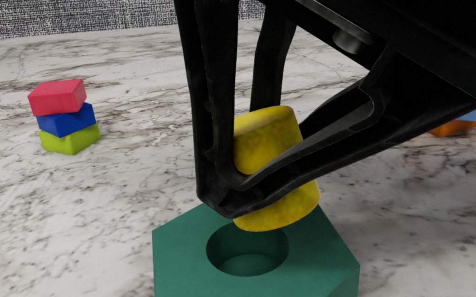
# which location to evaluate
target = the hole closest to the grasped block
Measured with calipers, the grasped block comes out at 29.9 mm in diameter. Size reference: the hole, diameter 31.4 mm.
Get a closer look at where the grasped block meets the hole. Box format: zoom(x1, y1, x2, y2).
zoom(160, 7, 450, 297)
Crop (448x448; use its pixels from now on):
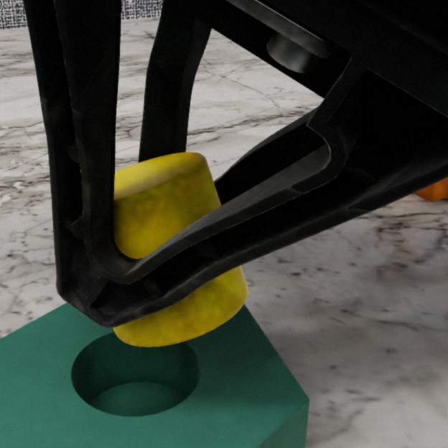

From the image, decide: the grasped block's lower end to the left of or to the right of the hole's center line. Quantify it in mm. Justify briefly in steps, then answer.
Bottom at [181, 310], hole at [135, 368]
Gap along the axis ≈ 22.7 mm
Pushed straight in, it lands at [183, 391]
Its miss has a component of 46.6 px right
Scale that way ≈ 4.23 px/mm
Offset = 46.6 / 4.23 = 11.0 mm
Answer: right, 11.0 mm

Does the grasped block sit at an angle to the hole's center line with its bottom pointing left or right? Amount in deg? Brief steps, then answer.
Bottom at [181, 310]
30 mm back along its center line: [134, 181]
If it were straight, that would be at [178, 183]
The difference has a component of 42.8 px left
At about 5.08 px/mm, that's 42.8 / 5.08 = 8.4 mm
Its rear end leans asin(8.4 / 30) = 16° that way, so its bottom points right
Answer: right, 16°

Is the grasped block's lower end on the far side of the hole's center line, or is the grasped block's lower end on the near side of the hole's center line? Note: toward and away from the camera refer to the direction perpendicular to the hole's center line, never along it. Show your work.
Bottom at [181, 310], hole at [135, 368]
Gap along the axis ≈ 22.7 mm
Pushed straight in, it lands at [183, 391]
Its miss has a component of 24.0 px to the near side
Scale that way ≈ 2.91 px/mm
Offset = 24.0 / 2.91 = 8.2 mm
Answer: near side

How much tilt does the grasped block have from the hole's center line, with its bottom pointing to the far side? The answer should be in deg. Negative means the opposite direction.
-11

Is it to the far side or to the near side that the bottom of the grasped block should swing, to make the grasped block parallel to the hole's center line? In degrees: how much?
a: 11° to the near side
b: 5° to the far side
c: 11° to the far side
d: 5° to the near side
c
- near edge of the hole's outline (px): [135, 416]
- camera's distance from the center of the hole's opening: 15.8 cm
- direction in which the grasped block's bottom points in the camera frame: [0.34, 0.91, 0.25]
